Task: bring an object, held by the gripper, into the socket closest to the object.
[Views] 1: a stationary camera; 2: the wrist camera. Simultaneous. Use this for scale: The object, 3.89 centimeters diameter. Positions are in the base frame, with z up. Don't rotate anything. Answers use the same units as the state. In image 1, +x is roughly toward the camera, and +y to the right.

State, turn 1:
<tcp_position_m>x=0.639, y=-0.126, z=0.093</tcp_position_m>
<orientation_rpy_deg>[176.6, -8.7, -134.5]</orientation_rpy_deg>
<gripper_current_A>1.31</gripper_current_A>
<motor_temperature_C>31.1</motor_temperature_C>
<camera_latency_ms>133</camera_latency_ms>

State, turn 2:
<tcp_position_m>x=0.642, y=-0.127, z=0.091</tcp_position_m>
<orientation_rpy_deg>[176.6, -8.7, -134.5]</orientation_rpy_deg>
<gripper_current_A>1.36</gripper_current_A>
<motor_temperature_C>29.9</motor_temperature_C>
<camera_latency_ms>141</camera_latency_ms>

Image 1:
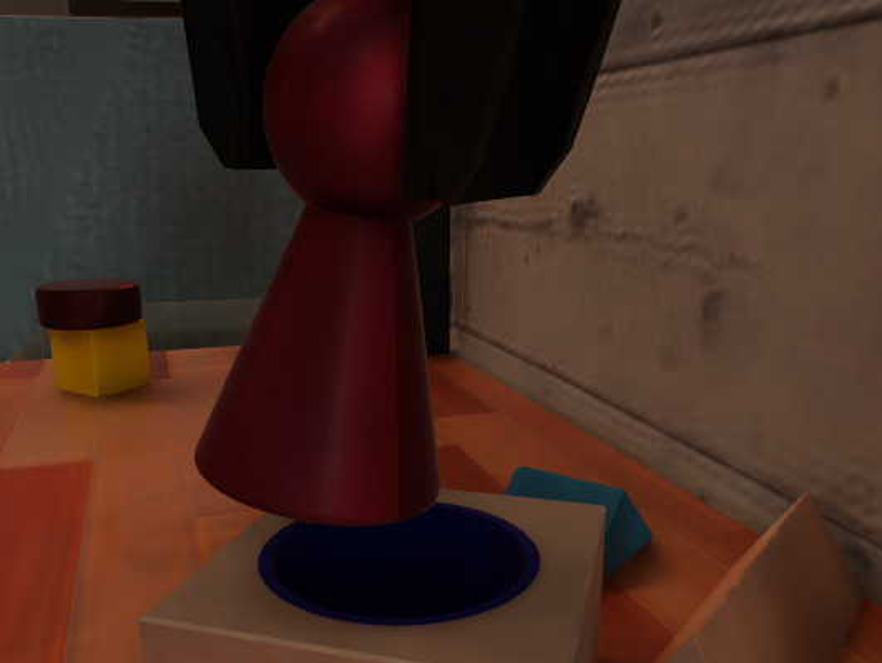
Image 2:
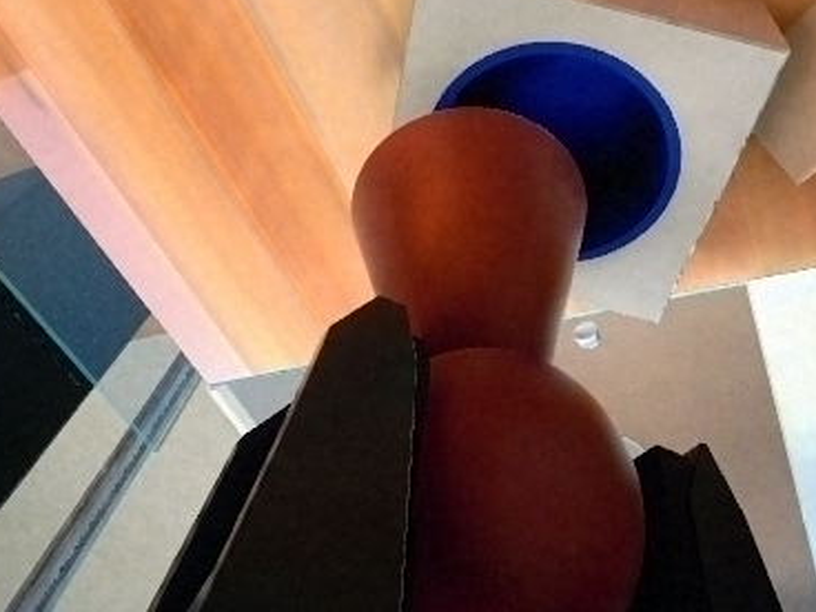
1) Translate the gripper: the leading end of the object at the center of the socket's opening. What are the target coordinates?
x=0.643, y=-0.114, z=0.077

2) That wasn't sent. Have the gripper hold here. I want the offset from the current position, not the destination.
x=0.000, y=0.000, z=0.000
